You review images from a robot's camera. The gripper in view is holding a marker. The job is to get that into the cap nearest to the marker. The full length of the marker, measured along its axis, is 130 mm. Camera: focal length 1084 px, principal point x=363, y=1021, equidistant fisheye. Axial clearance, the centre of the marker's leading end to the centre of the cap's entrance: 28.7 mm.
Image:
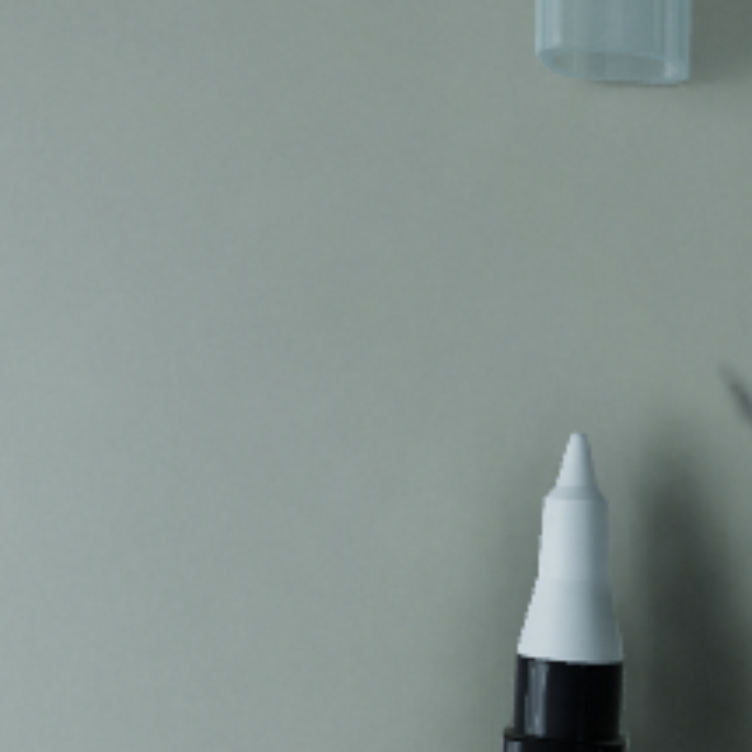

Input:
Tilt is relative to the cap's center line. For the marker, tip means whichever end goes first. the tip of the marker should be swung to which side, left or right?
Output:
right
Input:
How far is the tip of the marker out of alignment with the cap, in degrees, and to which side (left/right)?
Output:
2 degrees, left
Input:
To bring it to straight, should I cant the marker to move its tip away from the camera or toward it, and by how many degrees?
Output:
Tip toward the camera, 11°
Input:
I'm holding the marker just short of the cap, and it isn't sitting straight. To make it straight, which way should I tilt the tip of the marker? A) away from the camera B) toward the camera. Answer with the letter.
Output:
B
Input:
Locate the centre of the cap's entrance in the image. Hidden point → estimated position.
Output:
x=614, y=65
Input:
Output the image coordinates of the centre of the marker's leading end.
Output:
x=579, y=430
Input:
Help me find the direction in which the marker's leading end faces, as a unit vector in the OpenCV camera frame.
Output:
[0.01, -0.90, -0.44]
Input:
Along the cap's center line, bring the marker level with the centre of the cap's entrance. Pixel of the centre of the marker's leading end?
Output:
x=592, y=64
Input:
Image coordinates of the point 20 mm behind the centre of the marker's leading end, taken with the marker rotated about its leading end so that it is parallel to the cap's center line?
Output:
x=562, y=677
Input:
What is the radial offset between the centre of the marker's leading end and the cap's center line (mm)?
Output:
1.5 mm
